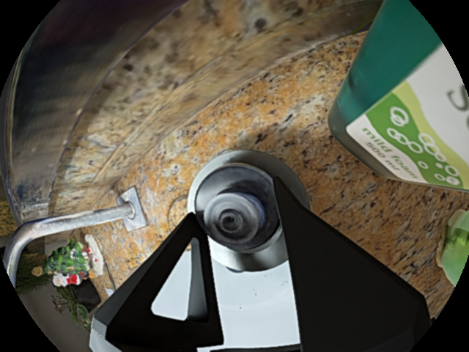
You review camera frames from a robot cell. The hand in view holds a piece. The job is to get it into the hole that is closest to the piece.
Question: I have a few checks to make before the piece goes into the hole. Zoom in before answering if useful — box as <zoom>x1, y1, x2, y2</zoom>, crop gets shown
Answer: <zoom>120, 130, 300, 310</zoom>
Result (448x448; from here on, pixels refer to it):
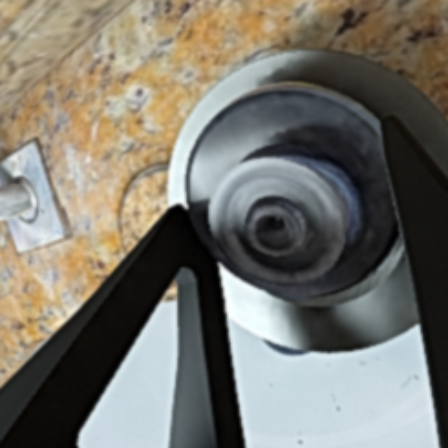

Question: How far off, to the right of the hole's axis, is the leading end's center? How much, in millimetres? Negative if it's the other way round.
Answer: 0

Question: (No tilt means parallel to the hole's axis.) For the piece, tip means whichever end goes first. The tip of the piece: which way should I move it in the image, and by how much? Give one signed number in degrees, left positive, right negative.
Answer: -4°

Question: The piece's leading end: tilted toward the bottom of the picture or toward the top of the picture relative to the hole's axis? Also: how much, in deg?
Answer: Up, 8°

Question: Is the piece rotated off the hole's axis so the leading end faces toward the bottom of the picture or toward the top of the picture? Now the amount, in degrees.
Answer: Up, 8°

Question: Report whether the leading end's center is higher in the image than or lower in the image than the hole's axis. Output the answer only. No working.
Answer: Higher

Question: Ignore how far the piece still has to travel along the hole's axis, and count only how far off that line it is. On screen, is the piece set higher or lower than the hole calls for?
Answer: higher

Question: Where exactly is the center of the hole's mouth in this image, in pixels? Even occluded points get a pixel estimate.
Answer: [305, 214]

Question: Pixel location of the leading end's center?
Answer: [295, 193]

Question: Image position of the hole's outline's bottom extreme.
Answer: [304, 305]

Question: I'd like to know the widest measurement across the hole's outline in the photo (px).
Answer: 203 px

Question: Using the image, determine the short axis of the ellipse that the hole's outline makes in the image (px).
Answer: 188 px

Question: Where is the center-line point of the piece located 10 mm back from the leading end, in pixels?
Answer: [284, 211]

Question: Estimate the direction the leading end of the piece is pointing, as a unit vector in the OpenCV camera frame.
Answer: [0.24, -0.19, 0.95]

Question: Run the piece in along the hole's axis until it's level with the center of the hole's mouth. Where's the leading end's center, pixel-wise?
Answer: [304, 186]
